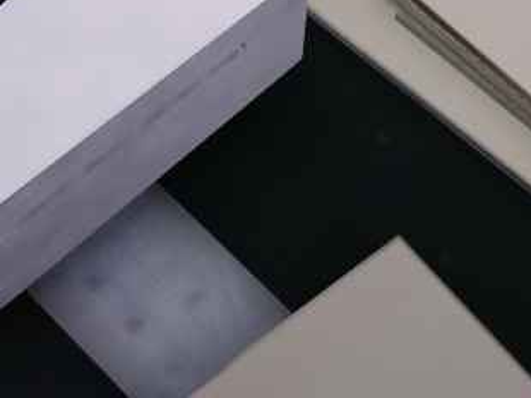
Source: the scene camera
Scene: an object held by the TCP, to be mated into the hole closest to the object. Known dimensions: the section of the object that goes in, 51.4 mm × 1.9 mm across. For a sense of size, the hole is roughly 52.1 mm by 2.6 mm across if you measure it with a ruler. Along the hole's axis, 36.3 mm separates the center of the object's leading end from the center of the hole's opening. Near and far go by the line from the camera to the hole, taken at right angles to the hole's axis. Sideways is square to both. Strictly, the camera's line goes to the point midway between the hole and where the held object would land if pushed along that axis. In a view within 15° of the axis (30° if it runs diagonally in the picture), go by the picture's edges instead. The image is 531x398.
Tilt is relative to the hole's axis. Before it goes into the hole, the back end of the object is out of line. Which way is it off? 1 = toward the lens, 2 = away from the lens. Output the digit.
1

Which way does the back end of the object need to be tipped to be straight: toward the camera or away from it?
The back end needs to be tipped away from the camera.

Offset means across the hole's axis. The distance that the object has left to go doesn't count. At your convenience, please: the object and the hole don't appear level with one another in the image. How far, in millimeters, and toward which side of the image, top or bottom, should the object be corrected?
Toward the top, 3.1 mm

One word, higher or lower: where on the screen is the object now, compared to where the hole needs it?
lower

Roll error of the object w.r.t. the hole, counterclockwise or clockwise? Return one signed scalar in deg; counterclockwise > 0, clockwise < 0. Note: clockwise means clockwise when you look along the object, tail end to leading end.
-13
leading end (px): (268, 333)
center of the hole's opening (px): (112, 150)
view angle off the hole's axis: 68°
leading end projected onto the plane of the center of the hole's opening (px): (98, 168)
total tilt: 7°
